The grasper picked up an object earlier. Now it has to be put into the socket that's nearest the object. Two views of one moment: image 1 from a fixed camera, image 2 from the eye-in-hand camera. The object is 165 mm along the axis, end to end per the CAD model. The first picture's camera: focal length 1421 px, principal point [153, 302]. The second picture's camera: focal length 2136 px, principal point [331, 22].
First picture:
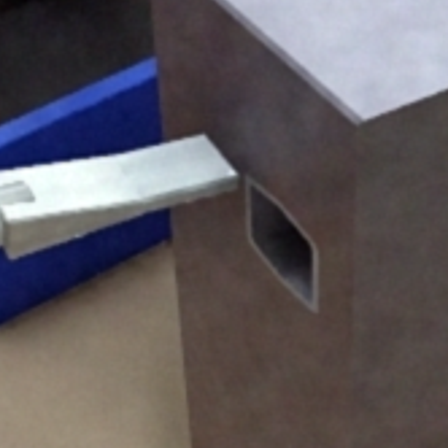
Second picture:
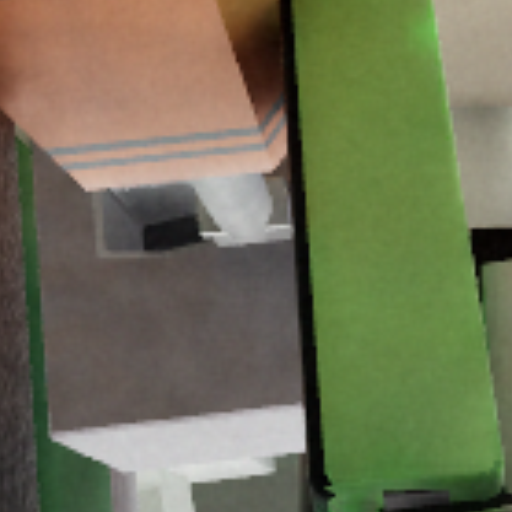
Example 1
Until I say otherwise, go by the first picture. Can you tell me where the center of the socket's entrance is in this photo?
[280, 243]
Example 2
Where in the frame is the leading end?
[223, 160]
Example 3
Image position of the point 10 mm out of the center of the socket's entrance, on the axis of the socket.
[197, 277]
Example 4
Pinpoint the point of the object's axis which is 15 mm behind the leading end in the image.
[93, 192]
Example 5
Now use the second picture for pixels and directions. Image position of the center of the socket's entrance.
[157, 209]
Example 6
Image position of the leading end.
[256, 234]
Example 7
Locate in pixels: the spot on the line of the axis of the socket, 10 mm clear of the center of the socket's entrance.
[141, 191]
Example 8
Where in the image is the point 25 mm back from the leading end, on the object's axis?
[242, 207]
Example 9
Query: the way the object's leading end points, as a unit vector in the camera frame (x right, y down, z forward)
[0.02, 0.20, 0.98]
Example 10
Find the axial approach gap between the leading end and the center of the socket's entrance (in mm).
0.6
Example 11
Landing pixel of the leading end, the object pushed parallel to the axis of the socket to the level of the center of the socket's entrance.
[256, 235]
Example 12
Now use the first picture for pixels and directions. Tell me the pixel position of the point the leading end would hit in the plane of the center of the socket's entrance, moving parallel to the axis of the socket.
[228, 158]
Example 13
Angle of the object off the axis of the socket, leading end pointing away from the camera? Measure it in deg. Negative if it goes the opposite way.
0.9
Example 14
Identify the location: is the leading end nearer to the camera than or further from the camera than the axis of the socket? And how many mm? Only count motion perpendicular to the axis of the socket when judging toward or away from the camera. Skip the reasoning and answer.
5.2 mm further
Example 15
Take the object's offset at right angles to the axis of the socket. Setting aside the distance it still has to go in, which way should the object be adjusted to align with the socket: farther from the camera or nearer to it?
Nearer
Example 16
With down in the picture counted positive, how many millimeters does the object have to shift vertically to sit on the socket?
10.4 mm
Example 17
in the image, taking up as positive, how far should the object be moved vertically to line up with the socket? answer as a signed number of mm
-10.4 mm
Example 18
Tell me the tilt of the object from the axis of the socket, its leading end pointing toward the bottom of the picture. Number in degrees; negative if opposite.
6.4
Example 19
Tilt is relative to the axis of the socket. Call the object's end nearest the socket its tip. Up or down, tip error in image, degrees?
Down 6.4°
